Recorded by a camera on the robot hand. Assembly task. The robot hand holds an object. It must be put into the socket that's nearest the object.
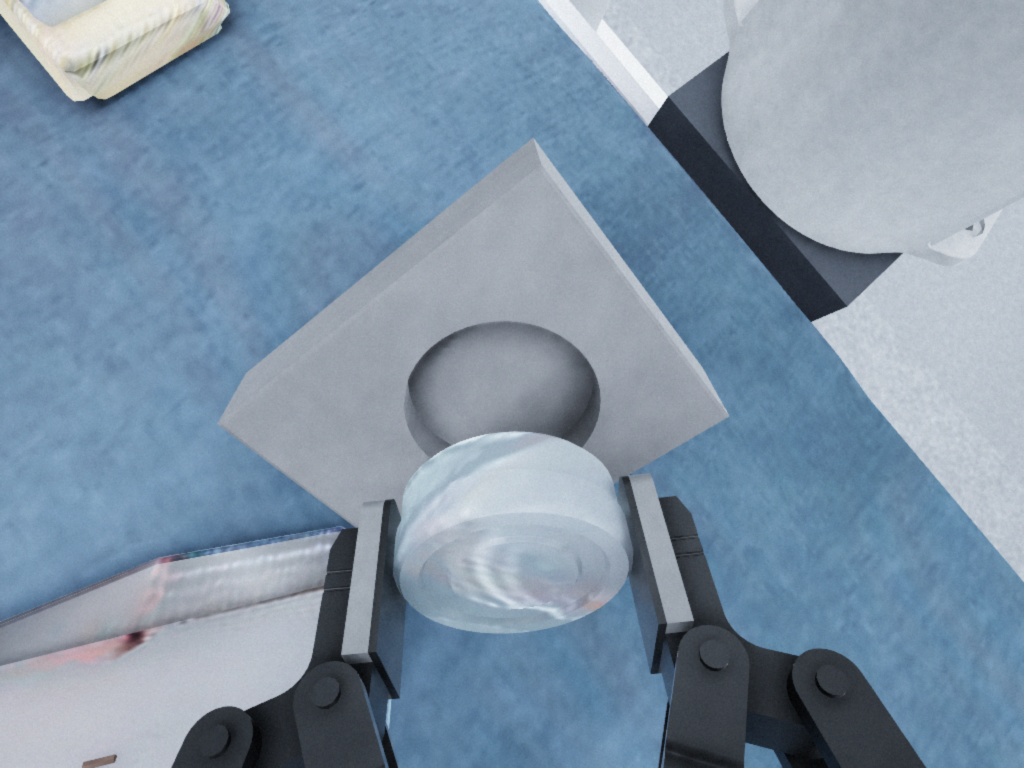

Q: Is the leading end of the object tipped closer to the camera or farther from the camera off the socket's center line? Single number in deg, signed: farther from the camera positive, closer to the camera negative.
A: -10.1

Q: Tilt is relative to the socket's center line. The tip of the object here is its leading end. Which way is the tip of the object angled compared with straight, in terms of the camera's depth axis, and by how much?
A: Toward the camera, 10.1°

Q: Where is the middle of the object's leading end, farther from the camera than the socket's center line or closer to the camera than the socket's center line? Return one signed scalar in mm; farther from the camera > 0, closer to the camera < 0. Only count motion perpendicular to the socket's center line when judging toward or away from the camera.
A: +0.5
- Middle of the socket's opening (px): (502, 408)
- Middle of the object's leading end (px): (508, 498)
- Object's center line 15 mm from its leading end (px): (512, 552)
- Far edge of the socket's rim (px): (506, 482)
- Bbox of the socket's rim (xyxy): [403, 321, 599, 482]
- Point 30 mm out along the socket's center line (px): (506, 477)
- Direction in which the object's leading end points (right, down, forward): [-0.07, -0.68, 0.73]
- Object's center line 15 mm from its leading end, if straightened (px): (511, 545)
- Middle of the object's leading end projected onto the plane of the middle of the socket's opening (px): (503, 409)
